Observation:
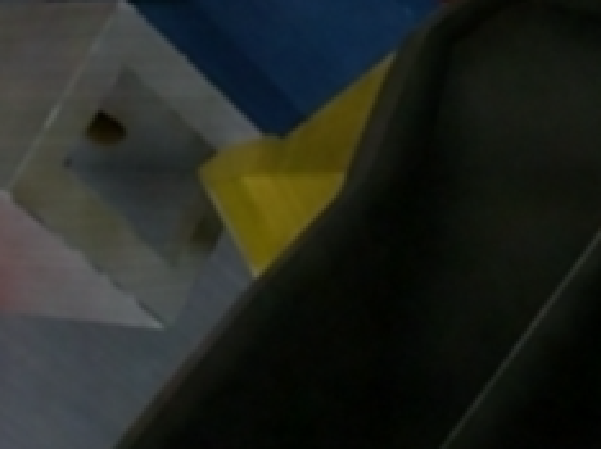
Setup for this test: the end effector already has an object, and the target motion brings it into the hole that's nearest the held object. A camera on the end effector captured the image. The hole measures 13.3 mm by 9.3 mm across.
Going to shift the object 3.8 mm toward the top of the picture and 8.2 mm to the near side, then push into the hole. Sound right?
Not yet. Swing the object's back end 6.6 deg to the far side, pivoting on its leading end. Twist it 21.5 deg counterclockwise, as seen from its back end. Then make that move, and push it straight in.
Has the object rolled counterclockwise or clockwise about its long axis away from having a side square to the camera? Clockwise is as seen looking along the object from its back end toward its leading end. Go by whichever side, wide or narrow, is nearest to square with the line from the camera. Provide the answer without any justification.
Counterclockwise
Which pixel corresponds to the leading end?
[240, 213]
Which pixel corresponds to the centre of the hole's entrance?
[148, 166]
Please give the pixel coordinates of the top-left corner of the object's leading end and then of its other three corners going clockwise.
[189, 174], [231, 141], [290, 250], [250, 283]
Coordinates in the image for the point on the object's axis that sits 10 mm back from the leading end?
[308, 215]
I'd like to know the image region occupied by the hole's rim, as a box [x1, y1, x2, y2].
[65, 70, 224, 260]
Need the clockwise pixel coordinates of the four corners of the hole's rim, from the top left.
[123, 70], [224, 165], [172, 260], [65, 167]
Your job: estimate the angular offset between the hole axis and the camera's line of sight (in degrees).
39.9 deg
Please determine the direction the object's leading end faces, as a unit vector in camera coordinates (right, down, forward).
[-0.73, -0.01, 0.68]
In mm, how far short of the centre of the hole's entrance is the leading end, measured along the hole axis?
3.3 mm
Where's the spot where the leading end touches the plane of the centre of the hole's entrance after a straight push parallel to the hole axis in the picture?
[216, 211]
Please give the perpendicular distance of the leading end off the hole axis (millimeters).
9.1 mm
